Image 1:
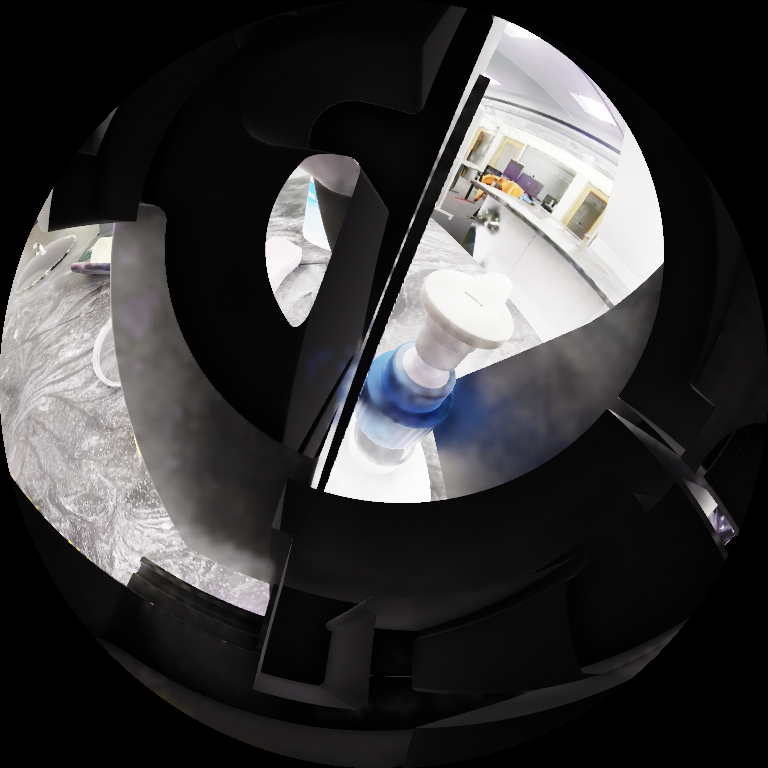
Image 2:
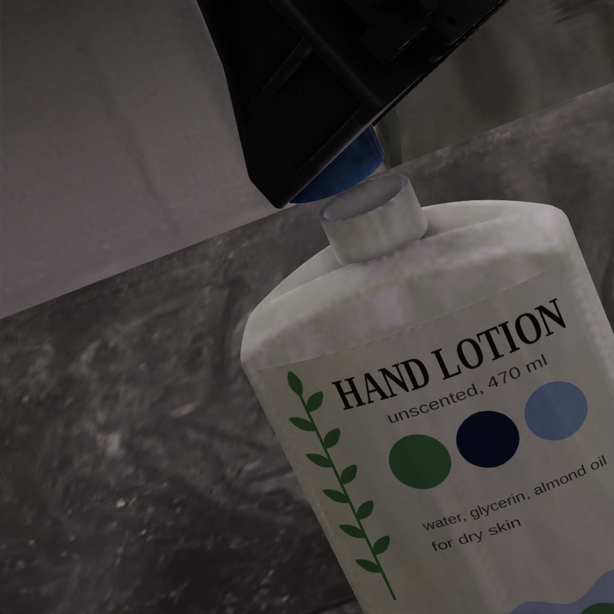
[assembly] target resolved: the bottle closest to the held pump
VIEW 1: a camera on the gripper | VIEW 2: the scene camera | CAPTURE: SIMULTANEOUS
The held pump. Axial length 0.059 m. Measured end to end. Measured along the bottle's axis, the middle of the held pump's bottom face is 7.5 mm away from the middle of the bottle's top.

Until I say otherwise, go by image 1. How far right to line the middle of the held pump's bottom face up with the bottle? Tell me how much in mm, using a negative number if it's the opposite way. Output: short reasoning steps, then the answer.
Leading end at (393, 412), bottle at (386, 434)
Gap along the axis ≈ 7.5 mm
Pushed straight on, it lands at (387, 420)
Its miss has a component of 1.3 px right
Scale that way ≈ 2.4 px/mm
Offset = 1.3 / 2.4 = 0.5 mm
=> -0.5

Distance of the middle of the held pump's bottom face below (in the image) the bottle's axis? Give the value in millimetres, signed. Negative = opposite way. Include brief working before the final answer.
Leading end at (393, 412), bottle at (386, 434)
Gap along the axis ≈ 7.5 mm
Pushed straight on, it lands at (387, 420)
Its miss has a component of 14.4 px up in the image
Scale that way ≈ 2.28 px/mm
Offset = 14.4 / 2.28 = 6.3 mm
=> -6.3
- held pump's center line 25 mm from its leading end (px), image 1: (418, 377)
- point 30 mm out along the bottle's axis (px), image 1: (414, 399)
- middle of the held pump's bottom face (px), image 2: (333, 176)
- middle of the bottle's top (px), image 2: (363, 197)
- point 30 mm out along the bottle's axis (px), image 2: (320, 99)
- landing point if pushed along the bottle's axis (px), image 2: (344, 200)
